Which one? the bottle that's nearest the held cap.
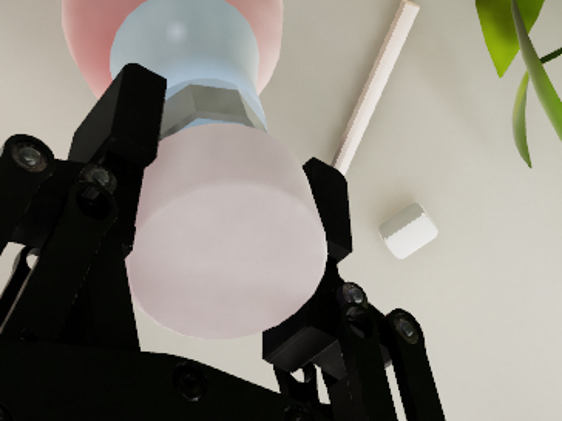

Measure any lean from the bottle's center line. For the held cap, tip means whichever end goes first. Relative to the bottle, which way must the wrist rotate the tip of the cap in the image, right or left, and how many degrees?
Left, 2 degrees
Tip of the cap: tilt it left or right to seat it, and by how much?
Left by 2°
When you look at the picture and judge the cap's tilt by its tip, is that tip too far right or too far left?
The tip is too far right.
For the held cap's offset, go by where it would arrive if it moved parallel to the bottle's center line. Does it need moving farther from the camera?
Yes.
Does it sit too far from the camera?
No.
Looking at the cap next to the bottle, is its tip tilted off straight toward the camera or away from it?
Its tip is tilted off toward the camera.
